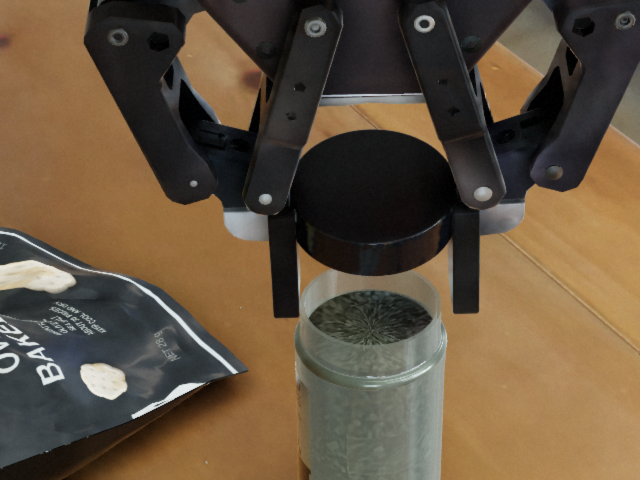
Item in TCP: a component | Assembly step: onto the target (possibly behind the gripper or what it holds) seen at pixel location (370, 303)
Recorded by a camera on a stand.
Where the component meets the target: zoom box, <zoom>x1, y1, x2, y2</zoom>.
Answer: <zoom>170, 80, 520, 430</zoom>
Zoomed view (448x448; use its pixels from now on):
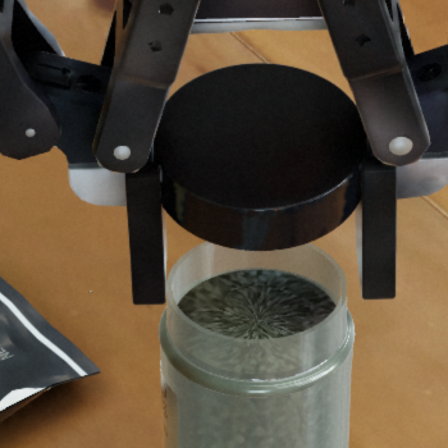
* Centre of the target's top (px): (257, 285)
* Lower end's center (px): (259, 175)
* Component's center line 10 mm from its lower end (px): (259, 141)
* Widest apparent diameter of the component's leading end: 212 px
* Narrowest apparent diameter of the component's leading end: 148 px
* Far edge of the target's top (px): (257, 231)
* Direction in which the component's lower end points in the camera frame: [0.02, 0.71, 0.71]
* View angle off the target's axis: 52°
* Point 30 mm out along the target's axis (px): (257, 174)
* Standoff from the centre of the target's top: 34.6 mm
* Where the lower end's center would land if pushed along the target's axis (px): (258, 305)

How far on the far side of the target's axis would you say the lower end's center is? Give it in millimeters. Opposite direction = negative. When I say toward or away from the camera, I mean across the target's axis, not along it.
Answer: -6.9

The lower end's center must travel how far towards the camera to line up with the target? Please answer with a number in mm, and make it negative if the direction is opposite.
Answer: -6.9

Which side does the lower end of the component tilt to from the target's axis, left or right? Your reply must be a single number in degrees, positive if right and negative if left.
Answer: 0

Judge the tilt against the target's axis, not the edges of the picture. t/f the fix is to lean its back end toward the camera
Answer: false
